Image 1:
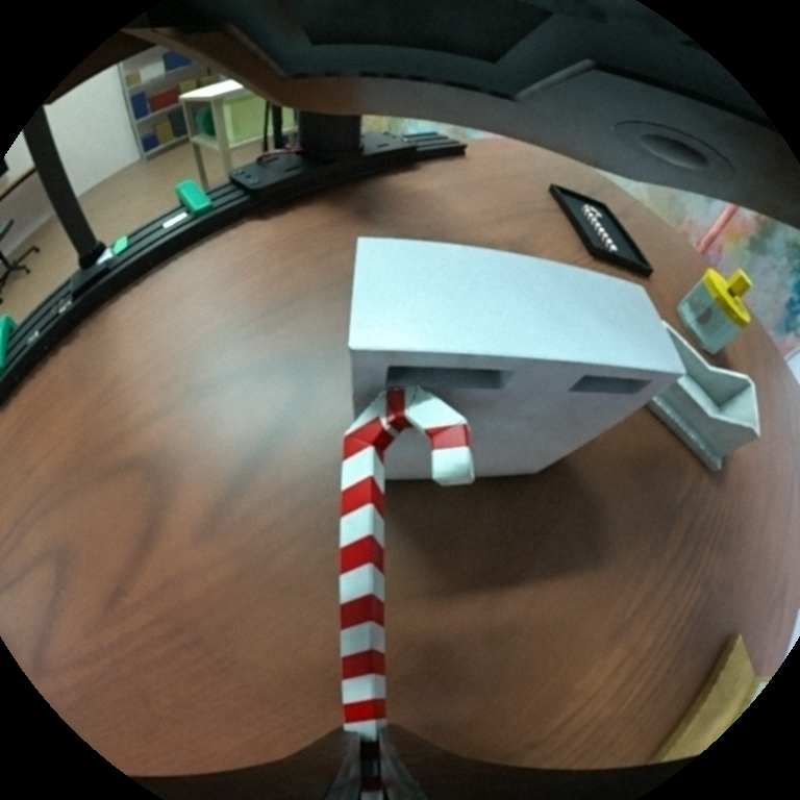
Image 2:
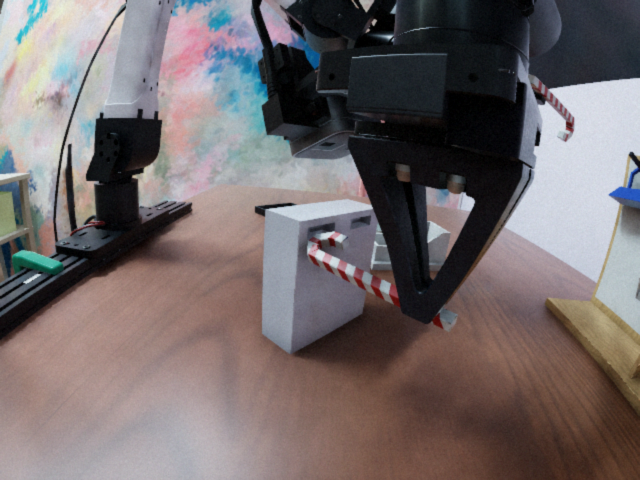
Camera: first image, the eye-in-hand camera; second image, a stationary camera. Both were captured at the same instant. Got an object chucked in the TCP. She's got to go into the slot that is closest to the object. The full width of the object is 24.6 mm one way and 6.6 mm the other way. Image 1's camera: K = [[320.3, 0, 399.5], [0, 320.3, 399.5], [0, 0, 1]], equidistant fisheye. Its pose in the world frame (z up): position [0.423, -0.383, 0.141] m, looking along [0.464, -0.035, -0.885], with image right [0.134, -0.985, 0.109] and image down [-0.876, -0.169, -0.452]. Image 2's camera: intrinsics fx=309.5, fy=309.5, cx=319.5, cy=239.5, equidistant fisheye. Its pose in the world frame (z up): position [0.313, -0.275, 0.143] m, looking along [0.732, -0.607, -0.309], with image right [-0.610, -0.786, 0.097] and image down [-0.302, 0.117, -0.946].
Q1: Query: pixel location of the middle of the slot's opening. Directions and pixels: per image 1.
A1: (451, 378)

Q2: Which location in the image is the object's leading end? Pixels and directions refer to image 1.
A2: (405, 393)

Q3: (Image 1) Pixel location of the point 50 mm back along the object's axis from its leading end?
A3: (408, 646)

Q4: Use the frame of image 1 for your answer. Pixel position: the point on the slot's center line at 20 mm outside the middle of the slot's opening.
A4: (462, 477)

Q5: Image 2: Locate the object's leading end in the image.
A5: (312, 241)

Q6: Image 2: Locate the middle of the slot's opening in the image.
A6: (321, 230)

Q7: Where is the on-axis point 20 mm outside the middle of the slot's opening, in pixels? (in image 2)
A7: (346, 239)

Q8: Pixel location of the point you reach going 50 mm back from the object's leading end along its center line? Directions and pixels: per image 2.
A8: (379, 272)

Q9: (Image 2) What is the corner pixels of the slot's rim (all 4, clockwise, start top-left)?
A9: (307, 227), (335, 222), (334, 233), (306, 240)

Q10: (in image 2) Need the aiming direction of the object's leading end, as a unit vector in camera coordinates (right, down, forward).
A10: [-0.71, -0.32, 0.62]

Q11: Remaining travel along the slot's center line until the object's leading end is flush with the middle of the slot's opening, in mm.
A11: 0.9 mm

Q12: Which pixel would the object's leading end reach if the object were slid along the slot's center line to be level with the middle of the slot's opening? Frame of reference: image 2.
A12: (311, 241)

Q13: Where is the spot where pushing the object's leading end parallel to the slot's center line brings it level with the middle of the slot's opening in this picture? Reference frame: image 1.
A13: (405, 390)

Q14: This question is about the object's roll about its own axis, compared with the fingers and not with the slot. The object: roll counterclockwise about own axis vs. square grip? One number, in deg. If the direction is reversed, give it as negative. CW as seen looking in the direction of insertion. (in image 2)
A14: 24.7

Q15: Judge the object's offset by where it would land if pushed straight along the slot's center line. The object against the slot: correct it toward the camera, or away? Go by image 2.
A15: away

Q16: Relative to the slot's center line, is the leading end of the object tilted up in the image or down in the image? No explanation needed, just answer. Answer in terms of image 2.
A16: Up

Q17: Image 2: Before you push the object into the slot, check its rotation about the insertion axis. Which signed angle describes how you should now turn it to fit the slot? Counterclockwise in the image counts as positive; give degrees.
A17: -24.7°

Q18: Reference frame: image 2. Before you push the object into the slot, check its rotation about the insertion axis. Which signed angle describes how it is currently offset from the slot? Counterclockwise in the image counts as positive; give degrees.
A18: +24.7°

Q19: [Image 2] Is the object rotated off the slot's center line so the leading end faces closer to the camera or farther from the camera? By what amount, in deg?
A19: Farther, 0.3 deg

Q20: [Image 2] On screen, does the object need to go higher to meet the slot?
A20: Yes

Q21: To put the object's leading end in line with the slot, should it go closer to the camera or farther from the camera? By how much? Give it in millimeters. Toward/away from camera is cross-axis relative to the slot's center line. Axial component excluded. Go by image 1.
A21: Closer, 3.2 mm

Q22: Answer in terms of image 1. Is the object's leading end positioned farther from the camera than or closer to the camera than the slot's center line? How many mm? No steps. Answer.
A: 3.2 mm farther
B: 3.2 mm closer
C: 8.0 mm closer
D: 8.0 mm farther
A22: A
